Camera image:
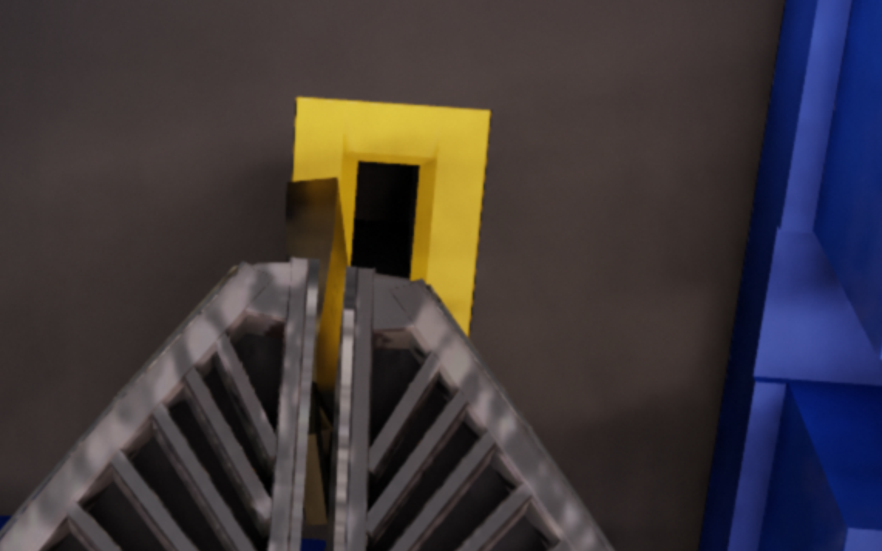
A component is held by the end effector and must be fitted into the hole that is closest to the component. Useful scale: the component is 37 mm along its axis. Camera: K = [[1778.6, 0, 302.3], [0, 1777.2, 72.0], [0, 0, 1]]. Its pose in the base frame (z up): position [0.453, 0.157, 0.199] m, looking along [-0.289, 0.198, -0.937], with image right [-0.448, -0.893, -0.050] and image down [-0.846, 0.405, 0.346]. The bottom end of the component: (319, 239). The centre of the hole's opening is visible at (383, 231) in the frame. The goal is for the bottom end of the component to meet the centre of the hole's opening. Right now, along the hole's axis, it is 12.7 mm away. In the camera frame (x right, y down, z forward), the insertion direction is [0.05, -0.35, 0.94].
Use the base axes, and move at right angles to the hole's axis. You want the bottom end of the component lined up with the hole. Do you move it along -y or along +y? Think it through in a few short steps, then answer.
Move right ≈ 5.7 mm, along [-0.48, -0.88, 0.00]
Move farther from the camera ≈ 4.9 mm, along [-0.88, 0.48, 0.00]
y: 5.7 × -0.88 + 4.9 × 0.48 = -2.7 mm
=> -y

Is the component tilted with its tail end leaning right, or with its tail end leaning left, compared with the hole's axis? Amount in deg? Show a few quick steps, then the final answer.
Leading end at (319, 239)
30 mm back along its center line: (313, 422)
If it were straight, that would be at (302, 423)
The difference has a component of 10.9 px right
At about 14.12 px/mm, that's 10.9 / 14.12 = 0.8 mm
Its tail end leans asin(0.8 / 30) = 2° that way, so its leading end points left
=> Right, 2 deg

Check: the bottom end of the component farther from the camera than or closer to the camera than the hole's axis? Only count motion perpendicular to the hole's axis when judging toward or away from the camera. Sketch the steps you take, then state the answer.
Leading end at (319, 239), hole at (383, 231)
Gap along the axis ≈ 12.7 mm
Pushed straight in, it lands at (325, 180)
Its miss has a component of 47.7 px closer to the camera
Scale that way ≈ 9.72 px/mm
Offset = 47.7 / 9.72 = 4.9 mm
=> Closer

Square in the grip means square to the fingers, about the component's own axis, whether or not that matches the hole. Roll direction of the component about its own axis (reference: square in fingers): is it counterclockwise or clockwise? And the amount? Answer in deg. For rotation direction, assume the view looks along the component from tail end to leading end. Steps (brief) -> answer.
Across its leading end, its midline runs from (294, 241) to (345, 236)
Square in the fingers, that would run from (294, 237) to (345, 241)
So it's rolled about 10° counterclockwise
=> Counterclockwise, 10 deg

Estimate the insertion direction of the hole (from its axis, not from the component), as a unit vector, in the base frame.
[0.00, 0.00, -1.00]

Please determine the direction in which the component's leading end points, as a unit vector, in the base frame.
[0.01, 0.02, -1.00]

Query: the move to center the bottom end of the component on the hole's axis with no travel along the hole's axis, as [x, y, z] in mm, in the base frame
[-7.1, -2.6, 0.0]

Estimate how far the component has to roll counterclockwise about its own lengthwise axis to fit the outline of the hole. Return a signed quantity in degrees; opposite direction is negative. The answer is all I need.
-10

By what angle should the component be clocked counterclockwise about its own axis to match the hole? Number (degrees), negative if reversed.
-10

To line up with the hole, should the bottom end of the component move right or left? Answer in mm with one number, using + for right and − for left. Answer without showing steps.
5.7

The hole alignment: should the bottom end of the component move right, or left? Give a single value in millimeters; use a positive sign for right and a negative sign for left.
5.7

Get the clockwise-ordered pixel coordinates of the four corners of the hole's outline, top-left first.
(348, 157), (431, 163), (418, 303), (337, 297)

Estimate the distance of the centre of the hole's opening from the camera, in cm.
16.8 cm

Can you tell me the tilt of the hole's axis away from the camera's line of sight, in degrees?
25 deg

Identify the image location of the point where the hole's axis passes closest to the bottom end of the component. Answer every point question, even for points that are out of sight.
(382, 293)
